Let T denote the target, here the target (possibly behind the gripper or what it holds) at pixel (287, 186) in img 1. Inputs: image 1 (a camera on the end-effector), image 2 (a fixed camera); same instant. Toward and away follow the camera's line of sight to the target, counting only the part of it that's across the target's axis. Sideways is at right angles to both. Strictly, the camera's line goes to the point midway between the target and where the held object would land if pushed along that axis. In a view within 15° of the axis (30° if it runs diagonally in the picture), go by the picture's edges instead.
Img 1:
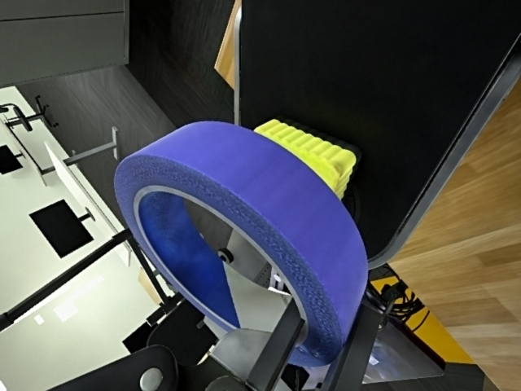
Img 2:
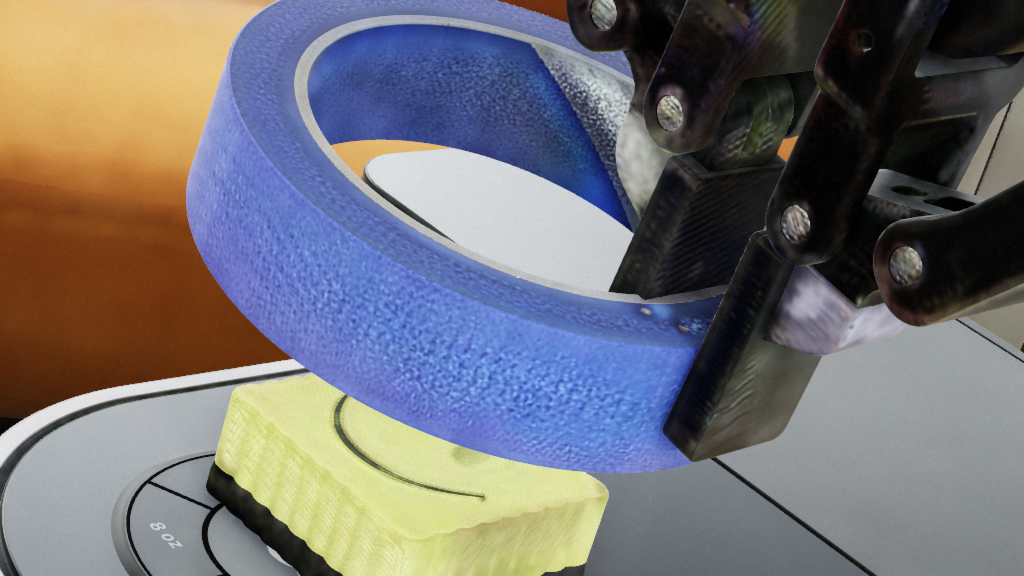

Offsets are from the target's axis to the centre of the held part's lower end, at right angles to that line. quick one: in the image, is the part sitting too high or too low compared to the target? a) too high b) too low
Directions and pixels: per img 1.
b

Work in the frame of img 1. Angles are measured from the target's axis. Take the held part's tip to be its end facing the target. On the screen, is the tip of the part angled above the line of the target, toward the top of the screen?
Yes

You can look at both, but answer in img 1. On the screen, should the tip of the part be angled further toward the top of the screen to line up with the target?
No

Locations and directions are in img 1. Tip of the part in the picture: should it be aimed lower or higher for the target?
lower

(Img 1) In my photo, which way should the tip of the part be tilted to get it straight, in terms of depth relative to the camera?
Toward the camera

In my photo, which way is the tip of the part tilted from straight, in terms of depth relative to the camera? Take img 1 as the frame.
Away from the camera
